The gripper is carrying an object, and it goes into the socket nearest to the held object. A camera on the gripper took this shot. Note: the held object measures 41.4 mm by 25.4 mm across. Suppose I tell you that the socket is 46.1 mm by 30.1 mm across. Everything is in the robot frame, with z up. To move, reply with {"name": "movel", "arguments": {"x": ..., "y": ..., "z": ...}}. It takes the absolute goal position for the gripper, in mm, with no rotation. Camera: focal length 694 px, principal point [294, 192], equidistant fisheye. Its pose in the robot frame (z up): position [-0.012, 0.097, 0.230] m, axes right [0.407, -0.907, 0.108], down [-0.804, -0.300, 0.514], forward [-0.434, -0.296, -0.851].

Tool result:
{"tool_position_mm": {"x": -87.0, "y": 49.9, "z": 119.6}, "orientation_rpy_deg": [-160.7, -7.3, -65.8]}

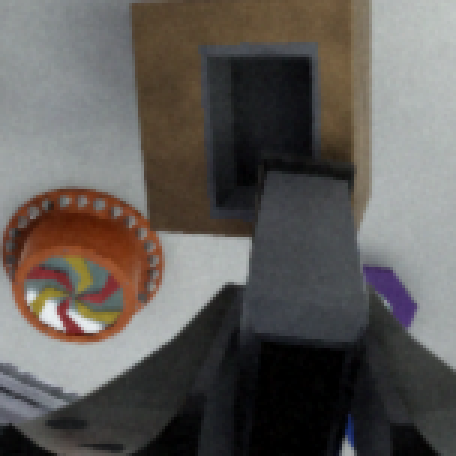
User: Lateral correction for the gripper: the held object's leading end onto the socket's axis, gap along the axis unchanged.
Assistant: {"name": "movel", "arguments": {"x": -70.9, "y": 69.9, "z": 110.8}}
